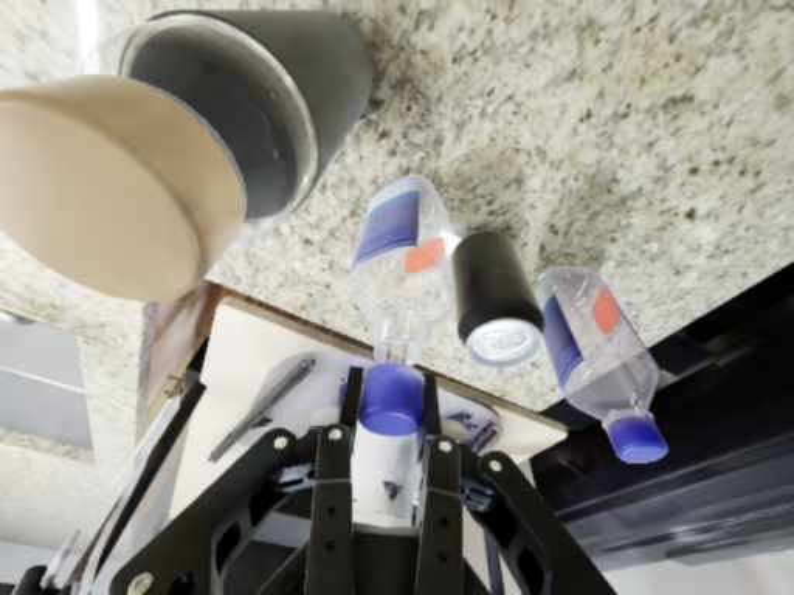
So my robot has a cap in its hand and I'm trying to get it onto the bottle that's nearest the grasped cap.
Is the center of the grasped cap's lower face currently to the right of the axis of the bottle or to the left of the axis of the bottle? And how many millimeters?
0 mm
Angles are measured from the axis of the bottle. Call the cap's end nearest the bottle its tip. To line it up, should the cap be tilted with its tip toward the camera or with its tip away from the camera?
Tilt it 5° with its tip away from the camera.
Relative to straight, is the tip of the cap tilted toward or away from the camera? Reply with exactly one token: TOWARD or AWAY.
TOWARD
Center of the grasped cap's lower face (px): (394, 379)
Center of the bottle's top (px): (396, 354)
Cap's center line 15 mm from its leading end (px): (391, 408)
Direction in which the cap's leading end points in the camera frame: [0.08, -0.72, 0.69]
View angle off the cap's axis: 60°
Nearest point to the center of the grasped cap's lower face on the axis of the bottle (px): (394, 380)
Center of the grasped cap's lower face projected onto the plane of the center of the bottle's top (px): (396, 353)
